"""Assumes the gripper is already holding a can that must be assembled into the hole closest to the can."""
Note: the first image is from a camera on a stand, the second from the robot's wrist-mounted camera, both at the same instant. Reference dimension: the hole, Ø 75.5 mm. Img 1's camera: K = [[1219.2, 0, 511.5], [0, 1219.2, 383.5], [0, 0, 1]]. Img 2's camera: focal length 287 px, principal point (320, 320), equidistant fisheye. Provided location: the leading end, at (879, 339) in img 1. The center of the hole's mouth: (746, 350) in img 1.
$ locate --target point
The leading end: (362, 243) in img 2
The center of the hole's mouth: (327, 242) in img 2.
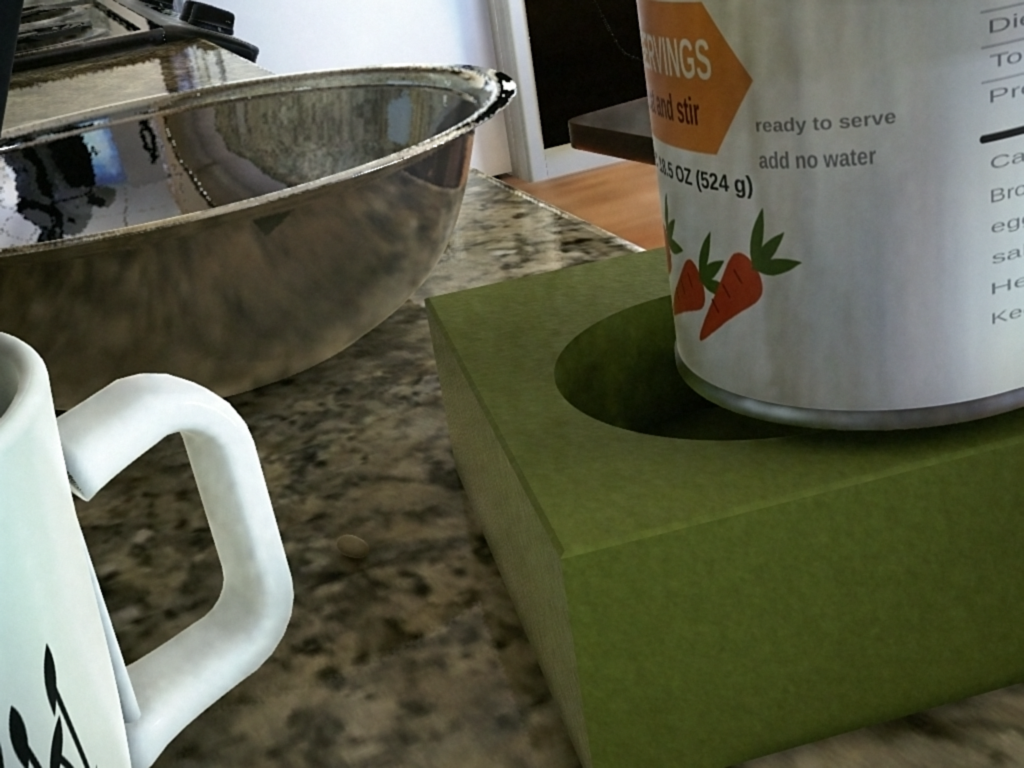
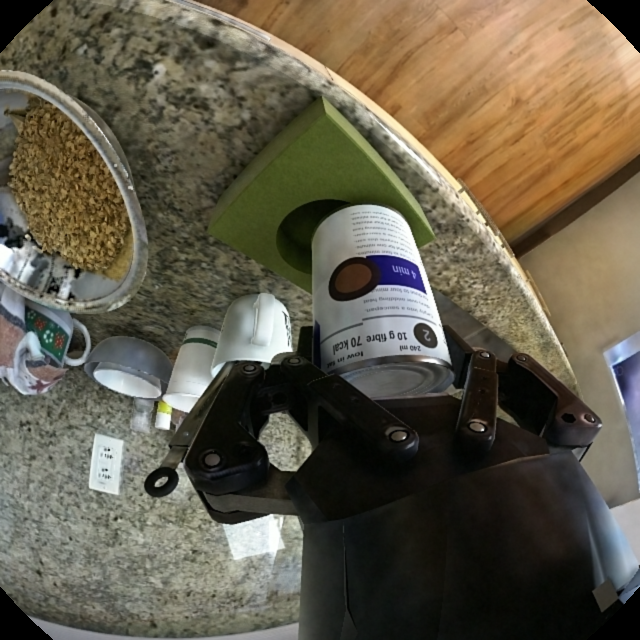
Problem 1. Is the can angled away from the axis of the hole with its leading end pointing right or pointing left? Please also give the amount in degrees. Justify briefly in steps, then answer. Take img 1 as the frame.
Leading end at (879, 339)
50 mm back along its center line: (866, 64)
If it were straight, that would be at (871, 64)
The difference has a component of 5.3 px left
At about 6.26 px/mm, that's 5.3 / 6.26 = 0.8 mm
Its rear end leans asin(0.8 / 50) = 1° that way, so its leading end points right
Answer: Right, 1°
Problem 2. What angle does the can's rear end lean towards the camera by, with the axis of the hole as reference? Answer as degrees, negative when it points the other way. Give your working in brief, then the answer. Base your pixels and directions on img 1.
If it were straight, the can would be seen about 67° from end-on
It's seen about 67° from end-on
Its rear end leans 67 - 67 = 0°
Answer: 0
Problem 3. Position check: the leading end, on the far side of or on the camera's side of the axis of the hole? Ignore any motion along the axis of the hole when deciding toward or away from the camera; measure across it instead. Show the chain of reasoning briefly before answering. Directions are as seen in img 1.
Img 1: leading end at (879, 339), hole at (746, 350)
Img 2: leading end at (362, 243), hole at (327, 242)
Let g be the gap along the axis, d the offset away from img 1's camera, and s the offset to the right in img 1
s ≈ 24.4 mm
In img 1 it looks 0.0 mm out along the axis: 0.92 g + 0.39 d - 0.02 s = 0.0
In img 2 it looks 3.0 mm out along the axis: 0.66 g - 0.73 d - 0.18 s = 3.0
Solving: g = 3.5 mm, d = -7.0 mm
Answer: Camera's side
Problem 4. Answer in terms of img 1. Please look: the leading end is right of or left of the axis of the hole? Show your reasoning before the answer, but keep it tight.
Leading end at (879, 339), hole at (746, 350)
Gap along the axis ≈ 3.5 mm
Pushed straight in, it lands at (880, 357)
Its miss has a component of 132.5 px right
Scale that way ≈ 5.44 px/mm
Offset = 132.5 / 5.44 = 24.4 mm
Answer: Right
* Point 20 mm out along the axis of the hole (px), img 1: (739, 252)
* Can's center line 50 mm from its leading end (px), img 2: (371, 297)
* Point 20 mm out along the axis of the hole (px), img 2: (329, 261)
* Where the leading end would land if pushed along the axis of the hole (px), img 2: (361, 240)
